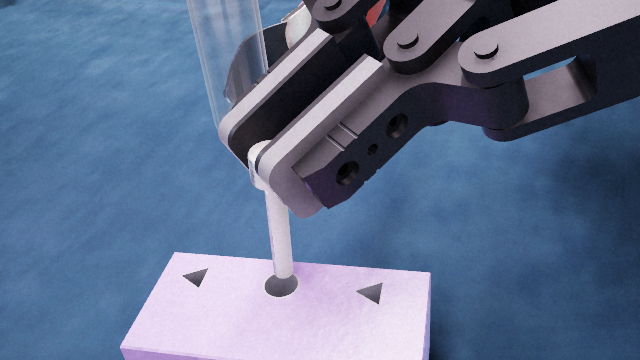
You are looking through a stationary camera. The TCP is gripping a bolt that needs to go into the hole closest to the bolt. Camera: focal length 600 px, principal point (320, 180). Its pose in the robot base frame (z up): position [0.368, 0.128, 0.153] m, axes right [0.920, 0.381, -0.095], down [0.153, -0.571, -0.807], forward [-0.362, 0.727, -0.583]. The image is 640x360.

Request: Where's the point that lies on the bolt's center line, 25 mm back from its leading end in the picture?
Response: (276, 205)
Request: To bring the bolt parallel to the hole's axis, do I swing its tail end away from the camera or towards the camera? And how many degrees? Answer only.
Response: away, 2.1°
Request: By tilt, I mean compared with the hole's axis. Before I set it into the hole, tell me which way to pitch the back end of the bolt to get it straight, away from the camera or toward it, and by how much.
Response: Away from the camera by 2.1°
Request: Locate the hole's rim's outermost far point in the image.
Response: (279, 272)
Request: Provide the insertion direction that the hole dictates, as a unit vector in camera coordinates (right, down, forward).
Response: [0.10, 0.81, 0.58]
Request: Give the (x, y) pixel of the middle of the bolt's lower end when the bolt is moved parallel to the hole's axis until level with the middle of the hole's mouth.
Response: (284, 274)
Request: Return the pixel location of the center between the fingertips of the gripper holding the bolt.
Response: (280, 155)
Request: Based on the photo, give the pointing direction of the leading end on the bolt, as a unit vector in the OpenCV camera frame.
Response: [0.04, 0.79, 0.61]
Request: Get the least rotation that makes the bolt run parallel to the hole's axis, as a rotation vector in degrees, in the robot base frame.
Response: [0, -4, 0]
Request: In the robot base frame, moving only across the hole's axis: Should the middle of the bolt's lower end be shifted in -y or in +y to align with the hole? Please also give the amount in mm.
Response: -y, 4 mm
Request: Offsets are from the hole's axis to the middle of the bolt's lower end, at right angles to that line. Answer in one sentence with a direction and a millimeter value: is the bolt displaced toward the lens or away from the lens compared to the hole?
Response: It is displaced 4 mm away from the lens.
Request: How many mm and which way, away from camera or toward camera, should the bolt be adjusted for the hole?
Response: 4 mm toward the camera.
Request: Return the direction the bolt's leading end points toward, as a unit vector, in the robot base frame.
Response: [-0.07, 0.00, -1.00]
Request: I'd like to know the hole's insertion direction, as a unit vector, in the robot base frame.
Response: [0.00, 0.00, -1.00]
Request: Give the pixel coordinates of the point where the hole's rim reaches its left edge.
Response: (264, 287)
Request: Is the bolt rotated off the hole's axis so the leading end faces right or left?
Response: left
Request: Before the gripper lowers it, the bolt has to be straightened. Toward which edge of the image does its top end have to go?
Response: Left
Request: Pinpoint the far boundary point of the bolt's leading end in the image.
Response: (282, 265)
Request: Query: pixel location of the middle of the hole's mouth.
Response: (281, 284)
